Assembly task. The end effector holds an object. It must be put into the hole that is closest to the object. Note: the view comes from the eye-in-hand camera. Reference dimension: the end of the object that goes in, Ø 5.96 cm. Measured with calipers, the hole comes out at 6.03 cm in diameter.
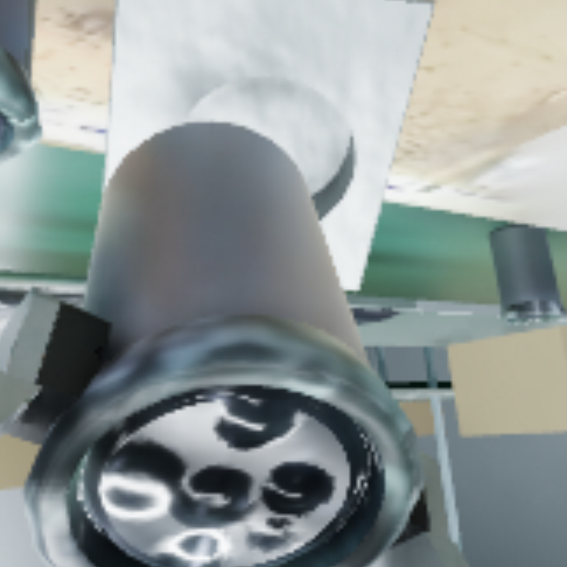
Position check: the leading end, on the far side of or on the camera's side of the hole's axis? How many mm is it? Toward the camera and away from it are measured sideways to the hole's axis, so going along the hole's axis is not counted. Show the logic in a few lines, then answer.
Leading end at [206, 210], hole at [265, 161]
Gap along the axis ≈ 35.4 mm
Pushed straight in, it lands at [215, 154]
Its miss has a component of 2.1 px towards the camera
Scale that way ≈ 2.65 px/mm
Offset = 2.1 / 2.65 = 0.8 mm
Answer: 0.8 mm to the camera's side
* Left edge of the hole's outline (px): [175, 153]
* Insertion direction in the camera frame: [0.03, -0.44, 0.90]
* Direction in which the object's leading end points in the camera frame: [-0.10, -0.43, 0.90]
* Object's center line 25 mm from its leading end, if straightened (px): [198, 262]
